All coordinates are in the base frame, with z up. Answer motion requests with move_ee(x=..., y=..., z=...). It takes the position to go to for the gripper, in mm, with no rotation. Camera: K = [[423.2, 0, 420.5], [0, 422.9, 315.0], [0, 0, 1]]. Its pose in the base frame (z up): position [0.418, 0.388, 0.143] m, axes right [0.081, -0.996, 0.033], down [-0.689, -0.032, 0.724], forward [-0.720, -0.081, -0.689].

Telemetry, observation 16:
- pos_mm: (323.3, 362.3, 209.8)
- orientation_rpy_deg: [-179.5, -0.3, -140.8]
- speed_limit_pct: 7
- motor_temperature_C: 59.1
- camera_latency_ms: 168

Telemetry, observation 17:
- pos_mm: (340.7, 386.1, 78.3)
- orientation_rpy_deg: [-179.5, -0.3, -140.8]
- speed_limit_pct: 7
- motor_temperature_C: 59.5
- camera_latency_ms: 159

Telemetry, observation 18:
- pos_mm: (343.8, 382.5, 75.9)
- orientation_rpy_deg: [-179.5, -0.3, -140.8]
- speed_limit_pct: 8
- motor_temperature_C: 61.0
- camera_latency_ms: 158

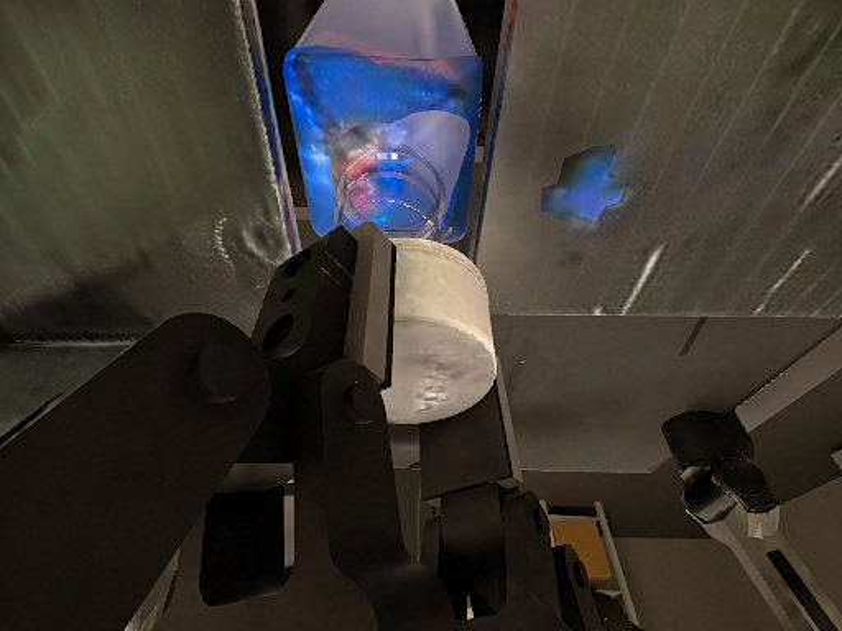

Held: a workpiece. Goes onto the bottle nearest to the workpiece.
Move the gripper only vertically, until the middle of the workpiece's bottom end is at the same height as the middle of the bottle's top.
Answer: move_ee(x=343.8, y=382.5, z=43.7)

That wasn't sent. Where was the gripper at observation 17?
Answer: (340.7, 386.1, 78.3)

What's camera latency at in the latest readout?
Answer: 158 ms

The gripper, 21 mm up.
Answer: move_ee(x=343.8, y=382.5, z=96.9)
